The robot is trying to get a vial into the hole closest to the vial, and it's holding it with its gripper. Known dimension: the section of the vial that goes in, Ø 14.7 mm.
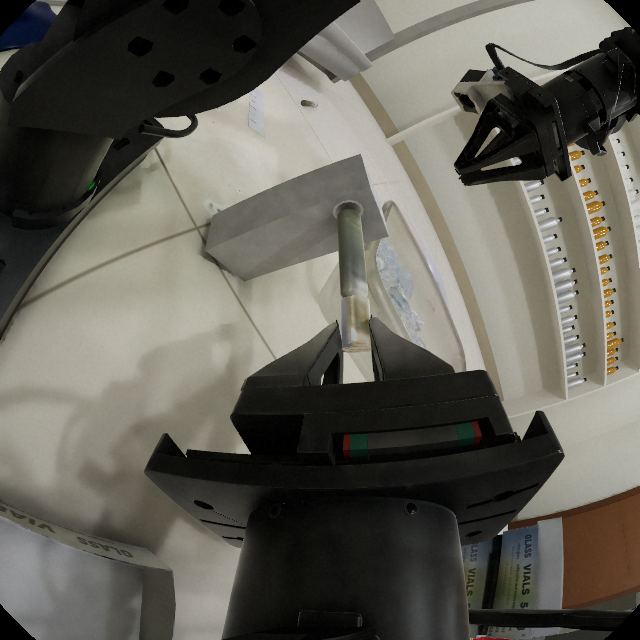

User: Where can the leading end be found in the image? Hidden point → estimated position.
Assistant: (348, 215)
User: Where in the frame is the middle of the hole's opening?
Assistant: (348, 211)
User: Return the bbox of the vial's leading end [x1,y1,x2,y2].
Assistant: [336, 208, 360, 222]
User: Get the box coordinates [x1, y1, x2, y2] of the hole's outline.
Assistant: [335, 202, 360, 220]
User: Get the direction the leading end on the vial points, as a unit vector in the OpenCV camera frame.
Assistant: [-0.01, -0.95, 0.32]
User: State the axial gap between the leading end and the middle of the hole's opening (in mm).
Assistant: 1.3 mm
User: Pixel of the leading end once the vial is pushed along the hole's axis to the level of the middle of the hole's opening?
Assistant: (348, 214)
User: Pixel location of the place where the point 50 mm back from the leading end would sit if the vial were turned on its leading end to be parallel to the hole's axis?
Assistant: (359, 284)
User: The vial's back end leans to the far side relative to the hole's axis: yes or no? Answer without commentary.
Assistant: Yes
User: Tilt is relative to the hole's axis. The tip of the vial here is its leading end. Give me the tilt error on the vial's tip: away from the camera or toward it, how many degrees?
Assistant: Toward the camera, 6°
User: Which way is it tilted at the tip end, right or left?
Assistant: right
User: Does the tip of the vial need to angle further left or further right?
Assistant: Further left
